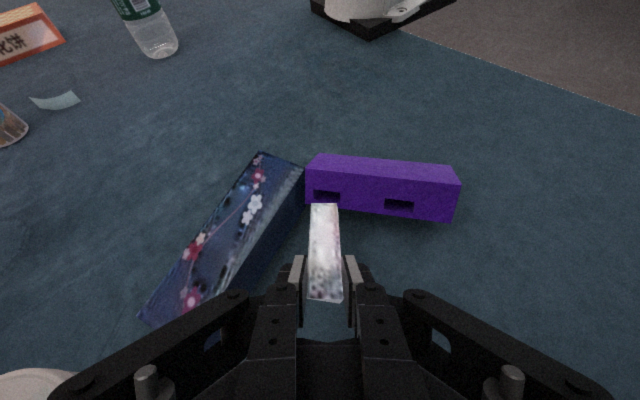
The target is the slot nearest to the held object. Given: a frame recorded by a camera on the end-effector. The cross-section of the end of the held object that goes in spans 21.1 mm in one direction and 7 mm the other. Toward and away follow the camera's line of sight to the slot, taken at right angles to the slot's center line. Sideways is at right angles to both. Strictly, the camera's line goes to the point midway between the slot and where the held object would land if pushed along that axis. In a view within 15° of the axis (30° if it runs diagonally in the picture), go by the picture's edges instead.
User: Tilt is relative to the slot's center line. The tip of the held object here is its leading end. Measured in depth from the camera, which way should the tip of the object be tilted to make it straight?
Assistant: Away from the camera

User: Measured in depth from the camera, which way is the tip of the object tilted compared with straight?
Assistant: Toward the camera

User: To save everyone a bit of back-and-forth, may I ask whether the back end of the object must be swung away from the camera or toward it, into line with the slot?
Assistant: Toward

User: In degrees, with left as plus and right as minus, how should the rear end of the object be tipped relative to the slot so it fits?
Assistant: +18°

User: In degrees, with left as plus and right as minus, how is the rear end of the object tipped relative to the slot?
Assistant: -18°

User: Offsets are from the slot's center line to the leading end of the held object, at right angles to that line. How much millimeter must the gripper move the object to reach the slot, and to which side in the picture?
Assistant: 2 mm to the left
